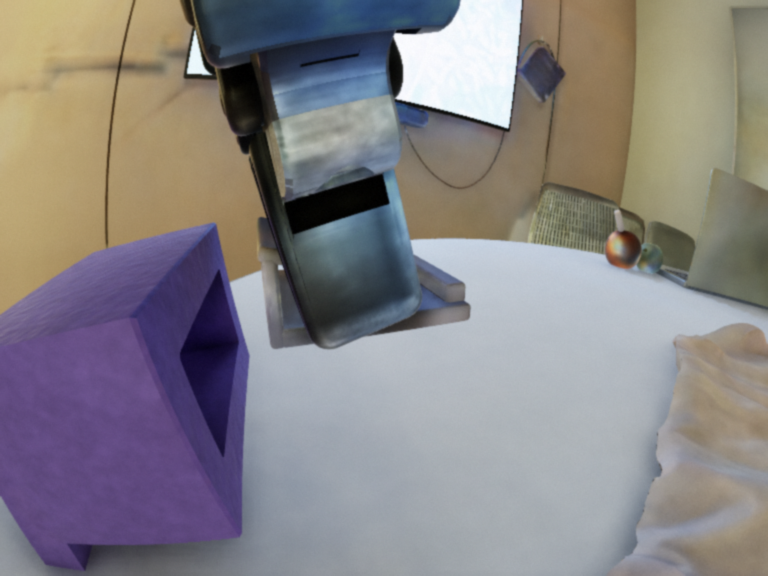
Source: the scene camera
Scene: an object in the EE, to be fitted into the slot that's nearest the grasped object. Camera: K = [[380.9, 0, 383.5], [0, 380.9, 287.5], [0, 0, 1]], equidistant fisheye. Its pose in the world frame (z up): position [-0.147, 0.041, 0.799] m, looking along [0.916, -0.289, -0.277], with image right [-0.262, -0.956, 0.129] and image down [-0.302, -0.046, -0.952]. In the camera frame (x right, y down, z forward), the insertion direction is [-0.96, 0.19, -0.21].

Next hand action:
Swing the object's tail end 5° toward the top of the picture and 6° to the near side, pivoting on its leading end. Move the object 14.0 mm toward the bottom of the picture and 11.5 mm to the near side. Then slide it straight in.

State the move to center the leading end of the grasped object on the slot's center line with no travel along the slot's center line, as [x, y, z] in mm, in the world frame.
[-15.4, -2.4, -9.2]

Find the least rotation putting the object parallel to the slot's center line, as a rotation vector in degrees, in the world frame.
[-6, -1, -4]

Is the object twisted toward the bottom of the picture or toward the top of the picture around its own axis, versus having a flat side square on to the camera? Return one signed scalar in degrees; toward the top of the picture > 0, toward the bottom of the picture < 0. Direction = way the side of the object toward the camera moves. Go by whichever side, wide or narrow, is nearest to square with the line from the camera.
-15

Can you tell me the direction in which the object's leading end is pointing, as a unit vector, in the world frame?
[-0.06, 0.99, -0.14]

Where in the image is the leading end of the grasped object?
(259, 270)

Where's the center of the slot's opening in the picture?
(217, 346)

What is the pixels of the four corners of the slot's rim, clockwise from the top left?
(219, 268), (239, 341), (223, 459), (178, 355)

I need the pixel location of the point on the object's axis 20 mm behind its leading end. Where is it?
(344, 262)

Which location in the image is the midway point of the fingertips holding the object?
(339, 293)

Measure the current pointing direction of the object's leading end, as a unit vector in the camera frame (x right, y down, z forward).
[-0.95, 0.11, -0.30]

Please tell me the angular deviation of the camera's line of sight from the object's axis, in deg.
89

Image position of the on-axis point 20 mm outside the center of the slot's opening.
(313, 327)

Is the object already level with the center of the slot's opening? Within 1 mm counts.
no

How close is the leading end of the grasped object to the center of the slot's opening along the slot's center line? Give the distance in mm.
10.5 mm

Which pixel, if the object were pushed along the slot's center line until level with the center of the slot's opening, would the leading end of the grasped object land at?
(216, 279)

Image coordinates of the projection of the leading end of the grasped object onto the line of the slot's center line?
(267, 336)

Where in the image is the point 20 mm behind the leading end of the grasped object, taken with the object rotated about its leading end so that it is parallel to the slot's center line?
(344, 254)
